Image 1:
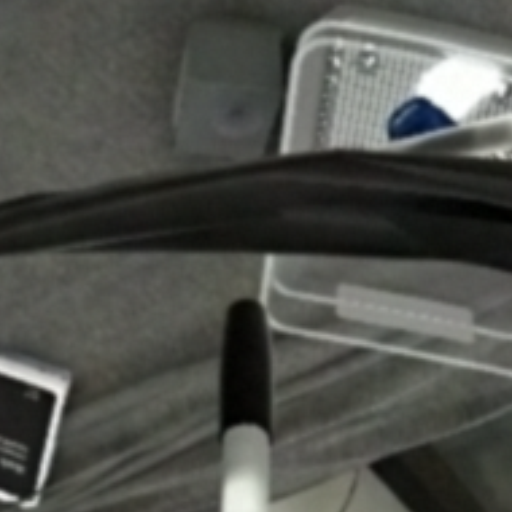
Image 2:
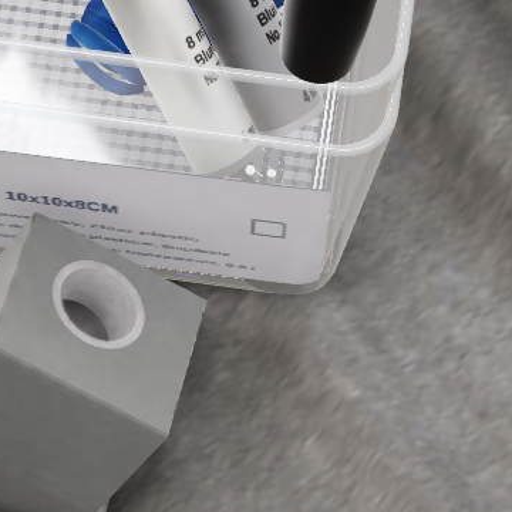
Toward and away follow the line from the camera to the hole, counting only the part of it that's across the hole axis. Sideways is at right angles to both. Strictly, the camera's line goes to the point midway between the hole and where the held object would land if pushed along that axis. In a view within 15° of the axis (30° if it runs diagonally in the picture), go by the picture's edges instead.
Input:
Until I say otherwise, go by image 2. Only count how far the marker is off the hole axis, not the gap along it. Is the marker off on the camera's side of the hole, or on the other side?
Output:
the other side

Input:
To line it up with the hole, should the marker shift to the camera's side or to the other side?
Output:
the camera's side

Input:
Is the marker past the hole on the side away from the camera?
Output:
Yes

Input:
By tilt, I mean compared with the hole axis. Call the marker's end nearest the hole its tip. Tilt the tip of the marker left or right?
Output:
Left

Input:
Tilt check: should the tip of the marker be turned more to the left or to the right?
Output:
left
